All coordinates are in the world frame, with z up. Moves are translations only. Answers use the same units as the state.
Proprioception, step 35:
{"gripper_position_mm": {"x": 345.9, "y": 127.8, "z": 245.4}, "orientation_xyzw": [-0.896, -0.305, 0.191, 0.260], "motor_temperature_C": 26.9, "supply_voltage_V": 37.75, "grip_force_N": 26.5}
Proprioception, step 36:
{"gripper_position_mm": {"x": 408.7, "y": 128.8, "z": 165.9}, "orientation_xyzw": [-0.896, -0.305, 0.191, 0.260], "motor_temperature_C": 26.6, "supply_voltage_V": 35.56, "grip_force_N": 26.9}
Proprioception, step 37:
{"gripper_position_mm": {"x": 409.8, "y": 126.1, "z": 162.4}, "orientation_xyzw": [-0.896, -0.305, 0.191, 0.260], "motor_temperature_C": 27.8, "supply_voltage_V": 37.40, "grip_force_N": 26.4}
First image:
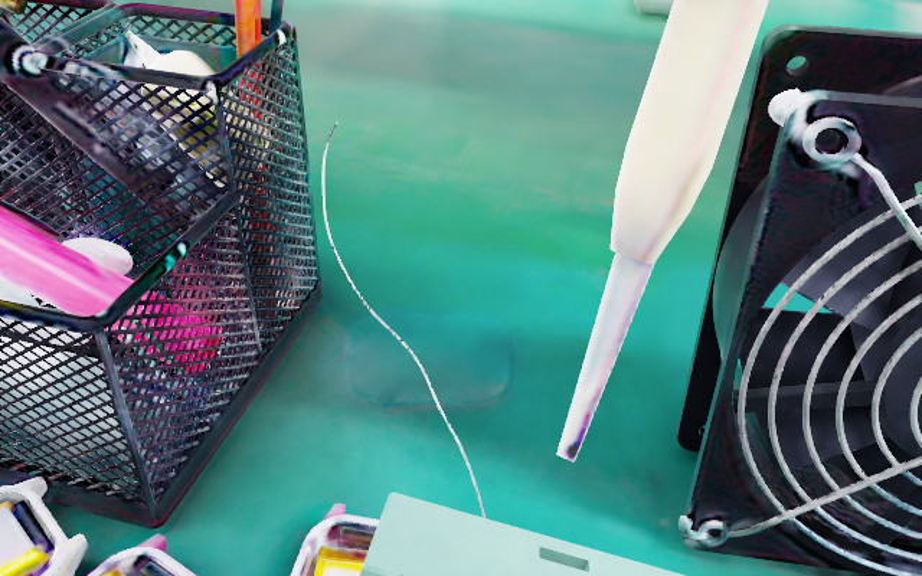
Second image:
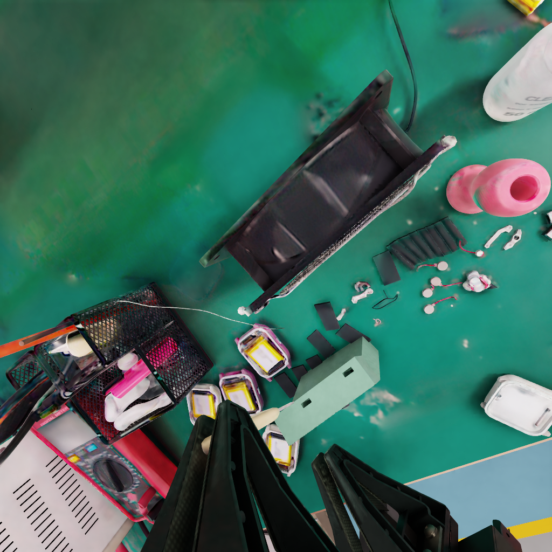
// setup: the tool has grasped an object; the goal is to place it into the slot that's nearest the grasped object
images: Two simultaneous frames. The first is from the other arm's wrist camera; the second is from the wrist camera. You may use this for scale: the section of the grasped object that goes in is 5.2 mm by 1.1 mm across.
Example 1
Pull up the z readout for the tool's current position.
162.4
